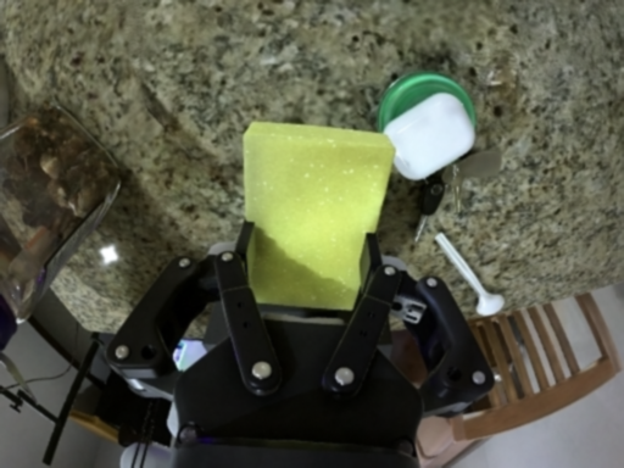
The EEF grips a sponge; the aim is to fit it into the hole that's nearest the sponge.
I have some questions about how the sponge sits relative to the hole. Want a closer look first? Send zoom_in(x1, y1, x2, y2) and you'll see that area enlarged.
zoom_in(110, 60, 480, 430)
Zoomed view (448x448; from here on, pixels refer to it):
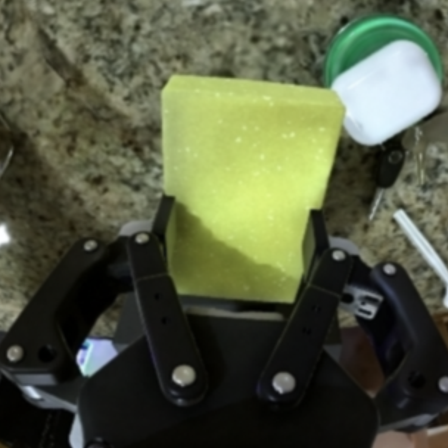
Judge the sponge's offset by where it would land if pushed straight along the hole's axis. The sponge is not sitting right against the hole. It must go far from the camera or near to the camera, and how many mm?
Far from the camera, by 6.1 mm.
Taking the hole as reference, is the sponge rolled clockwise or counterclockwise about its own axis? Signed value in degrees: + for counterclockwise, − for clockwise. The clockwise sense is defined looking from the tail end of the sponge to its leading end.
0.7
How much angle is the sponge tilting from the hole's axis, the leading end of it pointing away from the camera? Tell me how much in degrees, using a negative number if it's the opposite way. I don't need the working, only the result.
3.1
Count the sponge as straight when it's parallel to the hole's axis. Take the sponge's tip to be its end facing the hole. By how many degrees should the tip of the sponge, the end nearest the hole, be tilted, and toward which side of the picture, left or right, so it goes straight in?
9.1° to the right
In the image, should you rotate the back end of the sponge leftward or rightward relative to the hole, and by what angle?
Leftward, 9.1°
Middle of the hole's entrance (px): (219, 319)
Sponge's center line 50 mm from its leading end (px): (240, 218)
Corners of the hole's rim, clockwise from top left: (169, 304), (275, 303), (276, 335), (162, 334)
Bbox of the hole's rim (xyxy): [162, 303, 276, 335]
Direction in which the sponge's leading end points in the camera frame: [-0.09, 0.78, 0.62]
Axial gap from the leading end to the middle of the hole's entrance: 36.9 mm
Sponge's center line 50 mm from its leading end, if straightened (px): (223, 216)
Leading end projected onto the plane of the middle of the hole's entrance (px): (239, 323)
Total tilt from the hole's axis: 9.6°
